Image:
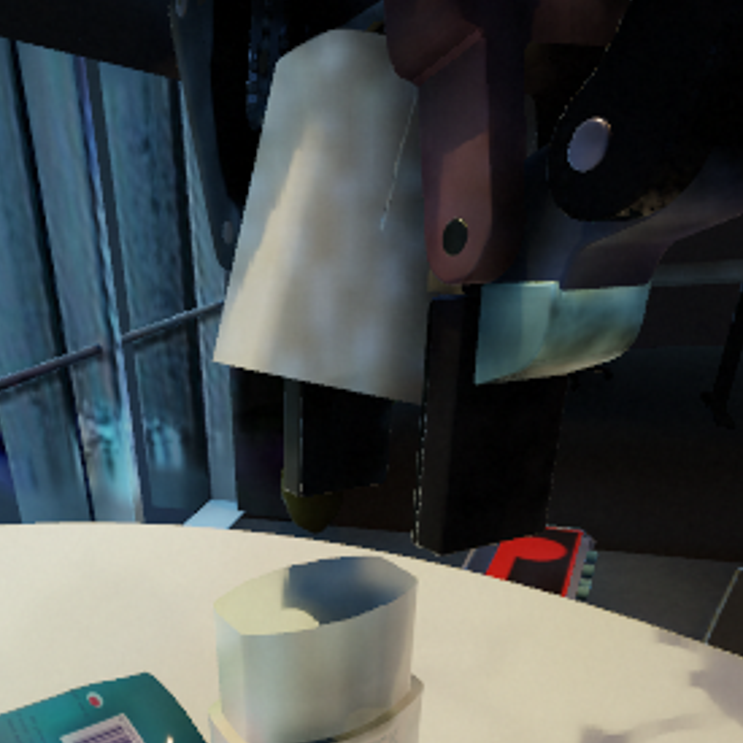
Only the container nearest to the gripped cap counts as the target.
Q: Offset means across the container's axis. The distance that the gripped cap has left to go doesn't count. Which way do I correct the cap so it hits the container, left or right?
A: left
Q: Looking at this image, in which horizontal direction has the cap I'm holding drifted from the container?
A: To the right.
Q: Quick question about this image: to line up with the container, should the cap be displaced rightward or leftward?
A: It should be displaced leftward.
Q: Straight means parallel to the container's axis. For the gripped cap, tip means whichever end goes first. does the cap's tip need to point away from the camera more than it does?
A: yes
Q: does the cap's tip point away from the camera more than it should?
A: no
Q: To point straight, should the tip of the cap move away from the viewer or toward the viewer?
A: away
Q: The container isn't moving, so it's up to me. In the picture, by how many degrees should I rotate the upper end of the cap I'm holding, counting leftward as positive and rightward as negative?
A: 15°
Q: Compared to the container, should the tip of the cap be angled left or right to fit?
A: Right.
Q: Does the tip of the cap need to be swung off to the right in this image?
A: Yes.
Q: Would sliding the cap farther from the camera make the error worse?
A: Yes
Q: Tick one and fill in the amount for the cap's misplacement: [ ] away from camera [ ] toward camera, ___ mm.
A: Away from camera, 2 mm
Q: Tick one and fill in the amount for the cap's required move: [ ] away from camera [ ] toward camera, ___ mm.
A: Toward camera, 2 mm
